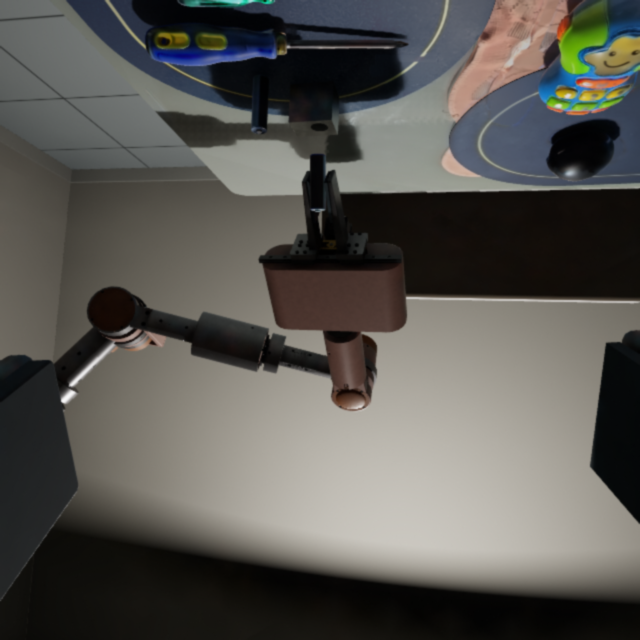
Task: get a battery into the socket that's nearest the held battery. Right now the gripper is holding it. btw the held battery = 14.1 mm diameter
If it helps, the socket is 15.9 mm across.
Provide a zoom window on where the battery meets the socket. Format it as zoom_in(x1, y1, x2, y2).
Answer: zoom_in(240, 100, 380, 240)
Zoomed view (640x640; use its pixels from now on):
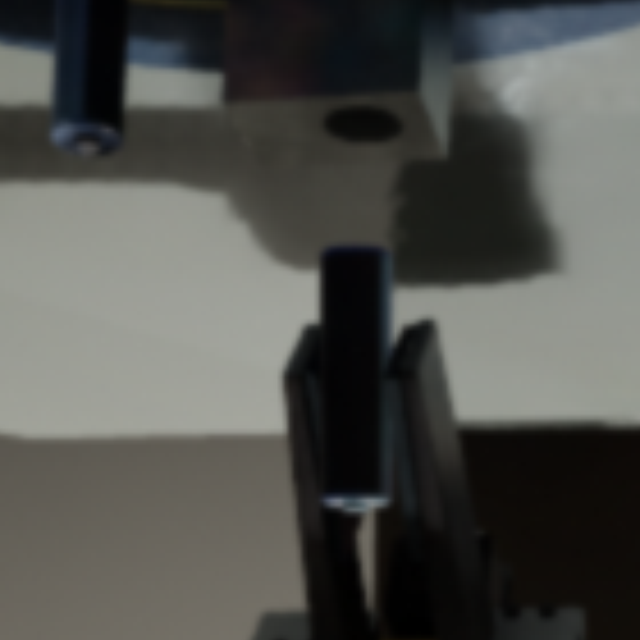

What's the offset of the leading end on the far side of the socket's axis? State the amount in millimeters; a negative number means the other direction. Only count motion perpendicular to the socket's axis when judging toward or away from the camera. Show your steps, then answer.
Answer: Leading end at (356, 250), socket at (363, 125)
Gap along the axis ≈ 27.2 mm
Pushed straight in, it lands at (362, 119)
Its miss has a component of 5.8 px to the near side
Scale that way ≈ 2.34 px/mm
Offset = 5.8 / 2.34 = 2.5 mm
Answer: -2.5

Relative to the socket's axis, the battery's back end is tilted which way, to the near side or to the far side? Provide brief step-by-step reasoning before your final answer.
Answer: If it were straight, the battery would be seen about 67° from end-on
It's seen about 78° from end-on
Its back end leans 78 - 67 = 11° to the far side, so its leading end points to the near side
Answer: Far side

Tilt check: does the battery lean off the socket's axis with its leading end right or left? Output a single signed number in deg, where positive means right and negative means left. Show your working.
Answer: Leading end at (356, 250)
50 mm back along its center line: (355, 508)
If it were straight, that would be at (344, 497)
The difference has a component of 11.7 px right
At about 5.08 px/mm, that's 11.7 / 5.08 = 2.3 mm
Its back end leans asin(2.3 / 50) = 3° that way, so its leading end points left
Answer: -3
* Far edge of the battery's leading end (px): (355, 258)
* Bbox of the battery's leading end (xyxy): [320, 243, 391, 258]
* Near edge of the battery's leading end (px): (356, 243)
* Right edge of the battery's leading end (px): (391, 251)
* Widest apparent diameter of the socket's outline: 80 px
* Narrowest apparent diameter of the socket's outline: 37 px
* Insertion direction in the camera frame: [0.04, -0.99, 0.11]
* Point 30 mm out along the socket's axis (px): (356, 269)
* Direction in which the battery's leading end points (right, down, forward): [0.00, -1.00, -0.10]
